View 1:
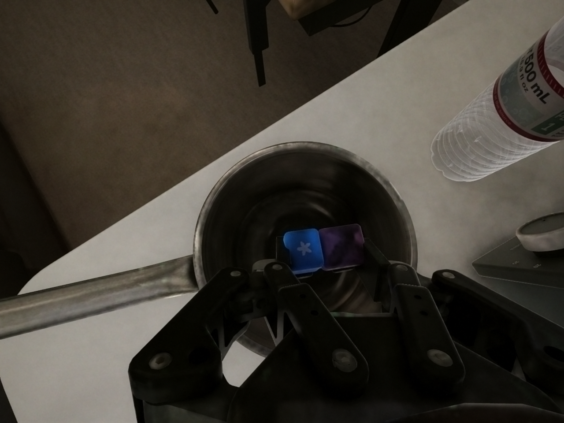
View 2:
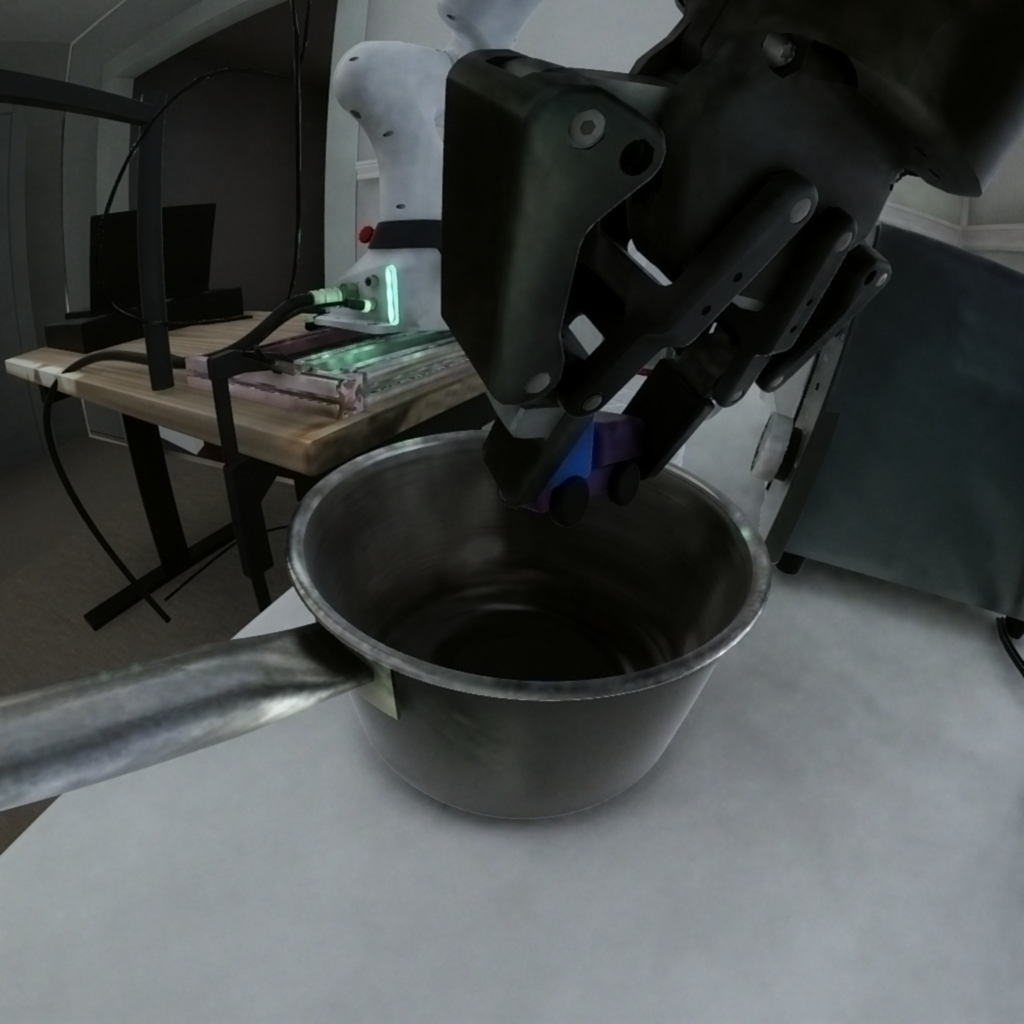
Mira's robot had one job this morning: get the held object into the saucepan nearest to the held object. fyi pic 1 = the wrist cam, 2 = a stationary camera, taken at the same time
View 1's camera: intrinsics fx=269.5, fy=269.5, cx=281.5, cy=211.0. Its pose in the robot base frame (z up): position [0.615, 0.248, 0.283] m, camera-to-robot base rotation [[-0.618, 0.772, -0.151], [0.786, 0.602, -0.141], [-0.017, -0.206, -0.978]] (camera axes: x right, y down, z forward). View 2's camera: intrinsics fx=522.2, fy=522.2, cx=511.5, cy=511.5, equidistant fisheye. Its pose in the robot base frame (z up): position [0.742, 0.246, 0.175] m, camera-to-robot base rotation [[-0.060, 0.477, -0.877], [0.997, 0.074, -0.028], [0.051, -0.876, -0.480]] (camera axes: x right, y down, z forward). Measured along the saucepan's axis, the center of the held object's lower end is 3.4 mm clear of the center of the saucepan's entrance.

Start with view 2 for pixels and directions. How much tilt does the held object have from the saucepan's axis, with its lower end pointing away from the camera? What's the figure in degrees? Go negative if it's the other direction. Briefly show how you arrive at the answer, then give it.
If it were straight, the held object would be seen about 62° from end-on
It's seen about 71° from end-on
Its rear end leans 71 - 62 = 9° further from the camera, so its lower end points nearer to the camera
Answer: -9

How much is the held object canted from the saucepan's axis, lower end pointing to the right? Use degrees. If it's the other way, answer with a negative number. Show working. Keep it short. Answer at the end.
Lower end at x=569, y=506
10 mm back along its center line: x=571, y=476
If it were straight, that would be at x=573, y=477
The difference has a component of 1.6 px to the left
At about 3.23 px/mm, that's 1.6 / 3.23 = 0.5 mm
Its rear end leans asin(0.5 / 10) = 3° that way, so its lower end points to the right
Answer: +3

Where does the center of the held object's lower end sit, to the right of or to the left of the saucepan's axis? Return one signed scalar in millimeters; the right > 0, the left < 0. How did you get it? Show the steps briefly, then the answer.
Lower end at x=569, y=506, saucepan at x=532, y=510
Gap along the axis ≈ 3.4 mm
Pushed straight in, it lands at x=568, y=515
Its miss has a component of 36.4 px to the right
Scale that way ≈ 3.13 px/mm
Offset = 36.4 / 3.13 = 11.6 mm
Answer: +11.6

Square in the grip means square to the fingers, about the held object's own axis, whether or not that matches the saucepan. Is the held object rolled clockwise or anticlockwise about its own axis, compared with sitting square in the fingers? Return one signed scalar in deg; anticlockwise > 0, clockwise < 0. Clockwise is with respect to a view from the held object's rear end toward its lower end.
+9
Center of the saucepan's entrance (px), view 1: x=304, y=244
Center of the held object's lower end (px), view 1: x=316, y=256
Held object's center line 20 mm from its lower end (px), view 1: x=322, y=249
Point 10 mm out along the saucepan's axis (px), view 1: x=305, y=242
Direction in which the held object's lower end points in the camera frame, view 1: [-0.05, 0.35, 0.93]
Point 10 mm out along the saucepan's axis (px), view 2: x=534, y=482
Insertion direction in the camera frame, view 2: [-0.05, 0.88, 0.48]
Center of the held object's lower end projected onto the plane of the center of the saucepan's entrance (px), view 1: x=316, y=256
